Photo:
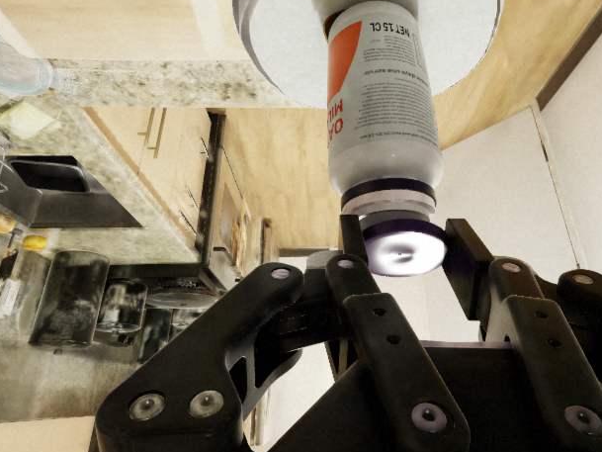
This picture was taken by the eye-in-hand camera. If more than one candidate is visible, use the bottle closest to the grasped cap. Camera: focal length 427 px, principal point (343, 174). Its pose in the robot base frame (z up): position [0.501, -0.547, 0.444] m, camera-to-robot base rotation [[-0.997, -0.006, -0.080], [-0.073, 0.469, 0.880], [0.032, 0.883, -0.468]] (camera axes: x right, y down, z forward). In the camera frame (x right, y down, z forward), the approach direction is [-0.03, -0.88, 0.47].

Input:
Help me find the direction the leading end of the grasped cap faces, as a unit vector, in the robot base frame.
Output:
[-0.05, 0.20, -0.98]
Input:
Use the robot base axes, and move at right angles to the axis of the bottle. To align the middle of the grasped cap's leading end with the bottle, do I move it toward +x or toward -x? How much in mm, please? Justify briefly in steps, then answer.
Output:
Move to the right ≈ -3.5 mm, along [-0.98, -0.21, 0.00]
Move further from the camera ≈ -2.2 mm, along [-0.21, 0.98, 0.00]
x: -3.5 × -0.98 + -2.2 × -0.21 = 3.9 mm
Answer: 3.9 mm +x
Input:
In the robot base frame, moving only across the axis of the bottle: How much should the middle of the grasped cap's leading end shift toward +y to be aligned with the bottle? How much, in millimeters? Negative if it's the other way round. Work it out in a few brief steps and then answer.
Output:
Move to the right ≈ -3.5 mm, along [-0.98, -0.21, 0.00]
Move further from the camera ≈ -2.2 mm, along [-0.21, 0.98, 0.00]
y: -3.5 × -0.21 + -2.2 × 0.98 = -1.4 mm
Answer: -1.4
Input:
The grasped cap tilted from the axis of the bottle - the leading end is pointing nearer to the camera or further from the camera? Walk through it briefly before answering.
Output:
If it were straight, the grasped cap would be seen about 72° from end-on
It's seen about 60° from end-on
Its tail end leans 72 - 60 = 12° nearer to the camera, so its leading end points further from the camera
Answer: further
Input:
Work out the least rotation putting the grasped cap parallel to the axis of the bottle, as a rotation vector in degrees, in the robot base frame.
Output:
[-12, -3, 0]
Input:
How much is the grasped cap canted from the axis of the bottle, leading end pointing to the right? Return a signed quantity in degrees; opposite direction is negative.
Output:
0
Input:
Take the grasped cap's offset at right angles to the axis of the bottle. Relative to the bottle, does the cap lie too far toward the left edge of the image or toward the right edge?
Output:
It lies too far toward the right edge.
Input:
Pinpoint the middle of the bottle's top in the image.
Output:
(389, 225)
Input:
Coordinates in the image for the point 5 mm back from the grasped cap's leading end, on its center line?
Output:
(401, 256)
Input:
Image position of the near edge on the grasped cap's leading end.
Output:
(398, 218)
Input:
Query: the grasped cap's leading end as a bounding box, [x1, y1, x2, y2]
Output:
[353, 218, 449, 267]
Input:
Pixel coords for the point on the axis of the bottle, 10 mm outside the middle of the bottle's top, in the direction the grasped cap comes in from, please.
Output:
(392, 249)
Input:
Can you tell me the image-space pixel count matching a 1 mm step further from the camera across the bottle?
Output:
0.9
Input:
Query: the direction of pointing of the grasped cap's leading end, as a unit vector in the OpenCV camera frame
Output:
[0.00, -0.77, 0.64]
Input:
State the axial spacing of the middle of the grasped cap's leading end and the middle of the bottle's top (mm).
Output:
8.0
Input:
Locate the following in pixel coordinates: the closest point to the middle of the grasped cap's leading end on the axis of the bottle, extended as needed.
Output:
(391, 244)
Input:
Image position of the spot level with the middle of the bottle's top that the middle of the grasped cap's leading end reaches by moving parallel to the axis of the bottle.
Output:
(398, 226)
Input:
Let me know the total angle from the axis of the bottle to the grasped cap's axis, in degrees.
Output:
12
